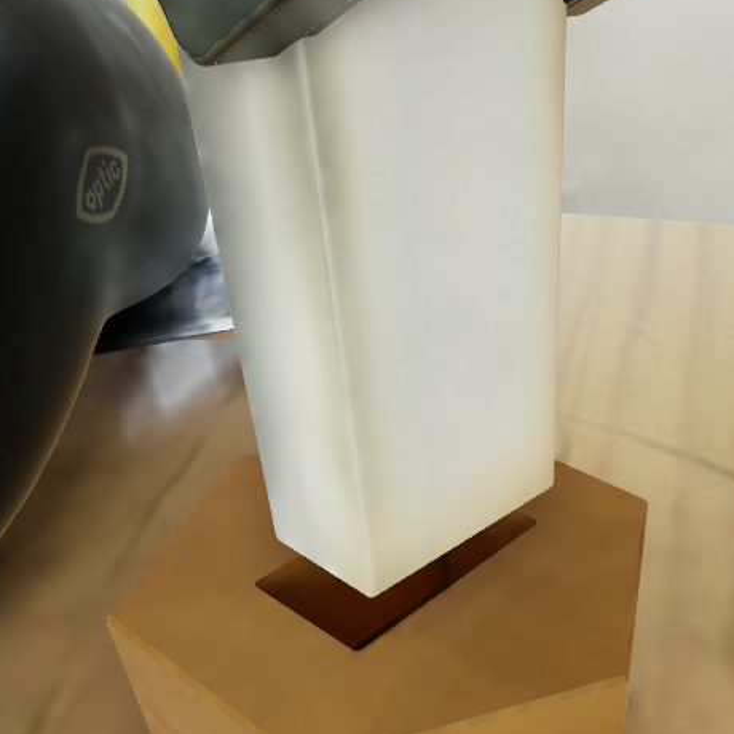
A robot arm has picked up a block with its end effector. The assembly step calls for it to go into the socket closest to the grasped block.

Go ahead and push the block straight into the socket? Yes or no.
No. Shift the block 2 mm left and 3 mm away from the camera. Then push it straight in.
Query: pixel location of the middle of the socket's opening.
(403, 551)
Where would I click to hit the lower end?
(422, 512)
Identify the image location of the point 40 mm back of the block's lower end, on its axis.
(388, 80)
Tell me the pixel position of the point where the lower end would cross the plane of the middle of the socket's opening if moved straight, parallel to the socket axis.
(427, 567)
